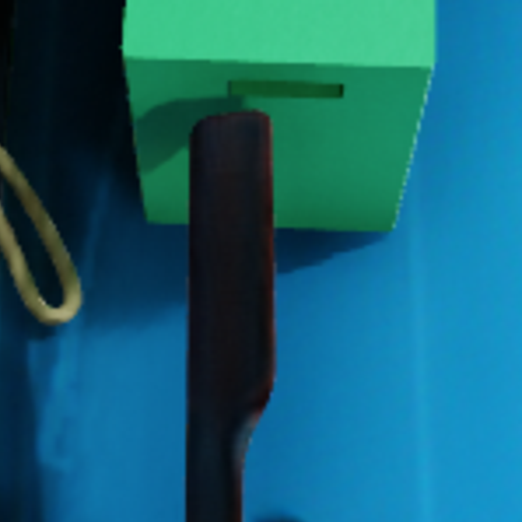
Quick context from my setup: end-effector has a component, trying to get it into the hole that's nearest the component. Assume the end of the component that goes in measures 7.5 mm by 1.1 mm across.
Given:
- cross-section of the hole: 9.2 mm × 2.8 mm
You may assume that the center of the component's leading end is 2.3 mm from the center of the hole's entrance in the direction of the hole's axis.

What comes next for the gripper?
Tilt the component's rear end 8.2° toward the viewer, pivoting on its leading end. Turn it 2.6° anticlockwise, as seen from its rear end. Shift the component 4 mm to the right. Then slide it straight in.
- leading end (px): [234, 109]
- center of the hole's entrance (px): [285, 88]
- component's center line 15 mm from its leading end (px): [224, 297]
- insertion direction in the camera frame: [0.06, -0.93, 0.36]
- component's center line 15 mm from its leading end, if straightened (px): [224, 289]
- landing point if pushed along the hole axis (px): [235, 83]
